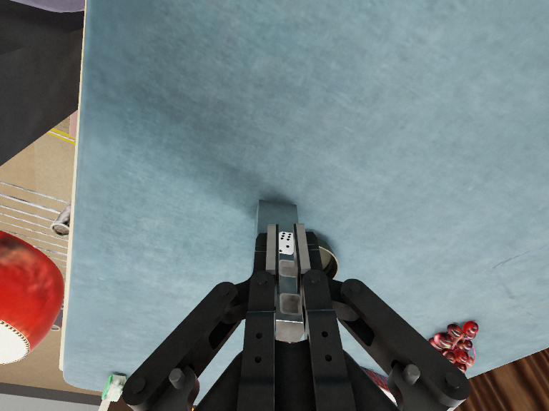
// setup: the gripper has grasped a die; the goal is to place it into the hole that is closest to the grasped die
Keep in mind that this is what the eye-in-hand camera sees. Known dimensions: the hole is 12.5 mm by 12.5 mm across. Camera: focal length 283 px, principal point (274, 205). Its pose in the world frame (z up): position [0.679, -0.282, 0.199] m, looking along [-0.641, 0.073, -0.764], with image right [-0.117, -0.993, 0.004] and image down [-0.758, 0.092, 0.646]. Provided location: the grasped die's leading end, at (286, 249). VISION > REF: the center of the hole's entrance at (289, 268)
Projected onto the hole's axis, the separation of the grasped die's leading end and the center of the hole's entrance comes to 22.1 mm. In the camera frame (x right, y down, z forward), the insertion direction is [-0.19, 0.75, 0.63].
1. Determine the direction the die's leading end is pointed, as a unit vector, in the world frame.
[-0.99, 0.08, 0.12]

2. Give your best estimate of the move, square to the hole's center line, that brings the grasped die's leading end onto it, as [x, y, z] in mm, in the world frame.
[-2.1, -6.7, -2.3]

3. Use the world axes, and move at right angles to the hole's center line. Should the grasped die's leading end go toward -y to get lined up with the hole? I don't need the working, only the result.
Yes

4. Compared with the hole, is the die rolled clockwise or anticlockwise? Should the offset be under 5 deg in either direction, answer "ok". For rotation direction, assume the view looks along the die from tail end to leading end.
Clockwise

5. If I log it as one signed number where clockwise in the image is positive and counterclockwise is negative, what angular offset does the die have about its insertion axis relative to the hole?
16°

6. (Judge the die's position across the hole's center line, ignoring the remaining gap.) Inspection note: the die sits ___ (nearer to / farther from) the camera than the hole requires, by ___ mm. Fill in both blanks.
Nearer to, 4.3 mm

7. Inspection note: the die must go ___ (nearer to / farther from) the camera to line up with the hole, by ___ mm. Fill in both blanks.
Farther from, 4.3 mm

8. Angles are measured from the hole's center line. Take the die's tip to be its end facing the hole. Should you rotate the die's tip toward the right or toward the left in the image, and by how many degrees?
Toward the left, 14°

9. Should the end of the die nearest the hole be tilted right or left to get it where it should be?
left

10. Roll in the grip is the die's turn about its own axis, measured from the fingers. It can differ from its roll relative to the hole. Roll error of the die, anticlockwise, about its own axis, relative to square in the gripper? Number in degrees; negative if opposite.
-15

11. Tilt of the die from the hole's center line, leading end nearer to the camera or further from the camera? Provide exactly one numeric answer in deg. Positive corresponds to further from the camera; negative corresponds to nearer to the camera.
-3

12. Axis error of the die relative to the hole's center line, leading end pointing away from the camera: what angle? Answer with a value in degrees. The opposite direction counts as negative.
-3

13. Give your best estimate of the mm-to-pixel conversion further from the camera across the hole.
1.1

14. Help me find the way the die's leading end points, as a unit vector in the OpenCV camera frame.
[0.03, 0.83, 0.55]

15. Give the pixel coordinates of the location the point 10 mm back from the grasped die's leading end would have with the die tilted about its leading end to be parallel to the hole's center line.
(289, 239)

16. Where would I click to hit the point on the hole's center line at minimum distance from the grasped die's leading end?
(296, 248)
